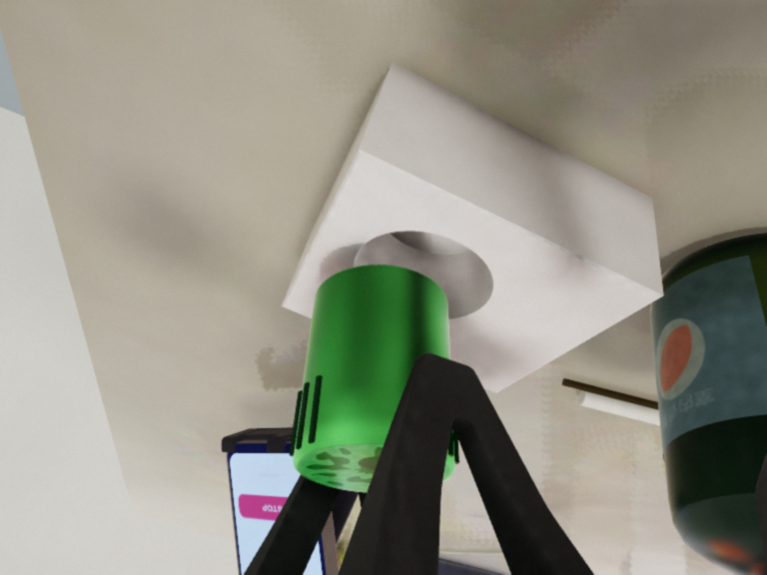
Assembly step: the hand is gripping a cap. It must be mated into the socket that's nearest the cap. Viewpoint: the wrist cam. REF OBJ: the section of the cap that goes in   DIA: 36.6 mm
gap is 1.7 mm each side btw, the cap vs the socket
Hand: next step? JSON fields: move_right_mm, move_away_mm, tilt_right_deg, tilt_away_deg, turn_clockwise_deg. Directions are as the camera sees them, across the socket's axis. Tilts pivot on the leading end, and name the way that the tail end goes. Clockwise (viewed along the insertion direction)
{"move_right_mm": 9.4, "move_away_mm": -1.7, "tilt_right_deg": -10, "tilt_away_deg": 2, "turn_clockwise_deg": 0}
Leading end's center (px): [381, 305]
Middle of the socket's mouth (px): [422, 279]
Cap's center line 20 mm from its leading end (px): [378, 370]
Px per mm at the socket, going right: 3.5
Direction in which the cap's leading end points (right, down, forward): [0.03, -0.80, 0.60]
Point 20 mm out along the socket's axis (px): [408, 339]
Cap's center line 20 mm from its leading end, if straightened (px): [363, 369]
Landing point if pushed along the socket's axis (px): [389, 275]
